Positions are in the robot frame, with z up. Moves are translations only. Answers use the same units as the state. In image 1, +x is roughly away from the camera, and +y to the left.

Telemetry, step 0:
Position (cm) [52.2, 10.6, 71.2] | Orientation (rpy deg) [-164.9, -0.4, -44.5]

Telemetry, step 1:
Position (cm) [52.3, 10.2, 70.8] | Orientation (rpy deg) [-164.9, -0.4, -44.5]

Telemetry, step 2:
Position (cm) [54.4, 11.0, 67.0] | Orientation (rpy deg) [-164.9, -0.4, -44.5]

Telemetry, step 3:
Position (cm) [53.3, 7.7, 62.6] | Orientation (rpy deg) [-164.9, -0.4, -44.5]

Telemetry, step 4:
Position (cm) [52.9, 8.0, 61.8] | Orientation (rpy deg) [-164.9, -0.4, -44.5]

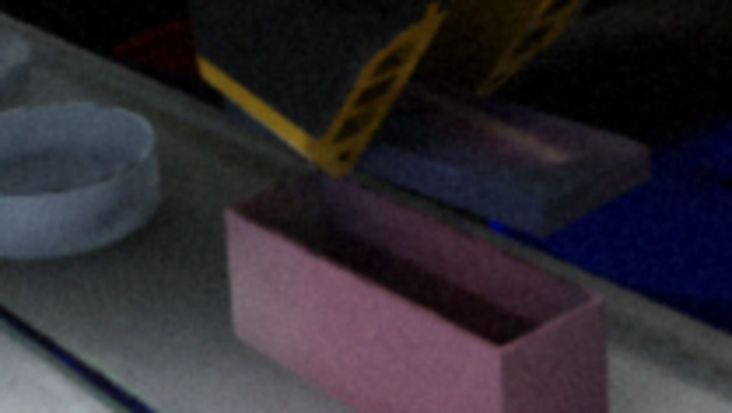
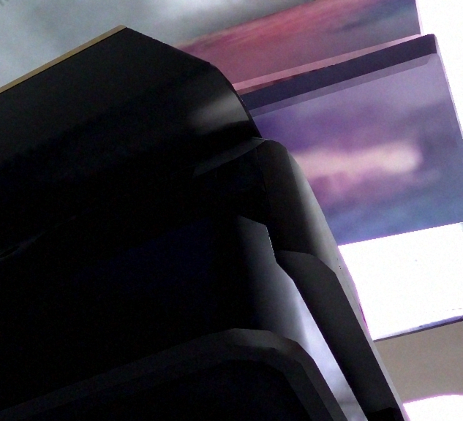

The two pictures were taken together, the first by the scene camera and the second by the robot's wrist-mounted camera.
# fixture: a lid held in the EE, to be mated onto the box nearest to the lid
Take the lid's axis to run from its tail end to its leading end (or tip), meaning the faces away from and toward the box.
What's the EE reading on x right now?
52.9
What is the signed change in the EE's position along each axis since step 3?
[-0.4, 0.3, -0.8]
